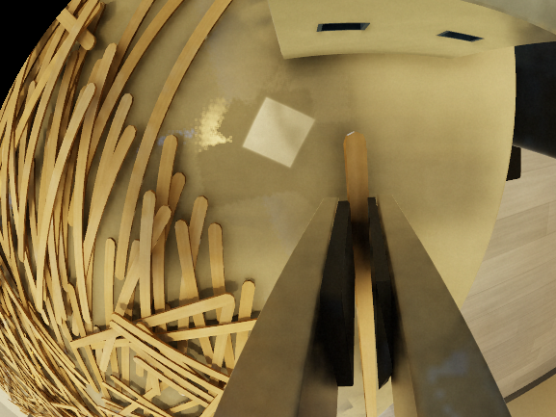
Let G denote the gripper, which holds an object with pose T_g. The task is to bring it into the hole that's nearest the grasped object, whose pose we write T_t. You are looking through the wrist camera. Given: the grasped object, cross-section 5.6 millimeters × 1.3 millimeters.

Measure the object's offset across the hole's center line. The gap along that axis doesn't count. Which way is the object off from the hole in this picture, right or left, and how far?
Right, 0.9 mm

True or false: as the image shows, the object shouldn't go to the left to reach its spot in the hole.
False

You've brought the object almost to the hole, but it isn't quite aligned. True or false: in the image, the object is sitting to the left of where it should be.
False
